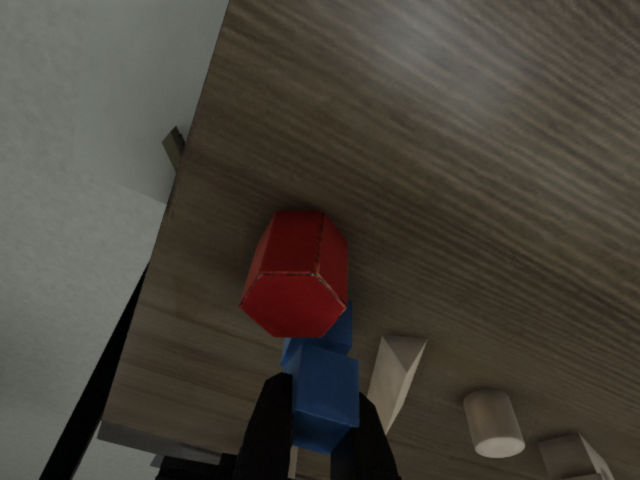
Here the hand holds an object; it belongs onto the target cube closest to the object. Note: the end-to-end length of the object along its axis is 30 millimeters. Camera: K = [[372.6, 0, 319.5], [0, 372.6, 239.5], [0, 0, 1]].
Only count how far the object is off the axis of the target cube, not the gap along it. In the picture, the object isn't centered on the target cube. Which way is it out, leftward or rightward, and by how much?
Rightward, 2.1 mm
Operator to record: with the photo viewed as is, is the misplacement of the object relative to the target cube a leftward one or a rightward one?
Rightward
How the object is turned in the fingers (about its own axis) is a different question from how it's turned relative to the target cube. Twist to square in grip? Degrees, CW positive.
-8°
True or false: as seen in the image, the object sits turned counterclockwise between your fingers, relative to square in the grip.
False
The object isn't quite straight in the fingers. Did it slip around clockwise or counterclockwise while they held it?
It slipped around clockwise, 8 degrees.
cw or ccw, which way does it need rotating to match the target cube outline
ccw
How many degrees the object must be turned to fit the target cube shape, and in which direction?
8° counterclockwise
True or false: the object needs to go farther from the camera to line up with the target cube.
True
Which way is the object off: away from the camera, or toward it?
toward
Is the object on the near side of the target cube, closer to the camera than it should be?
Yes
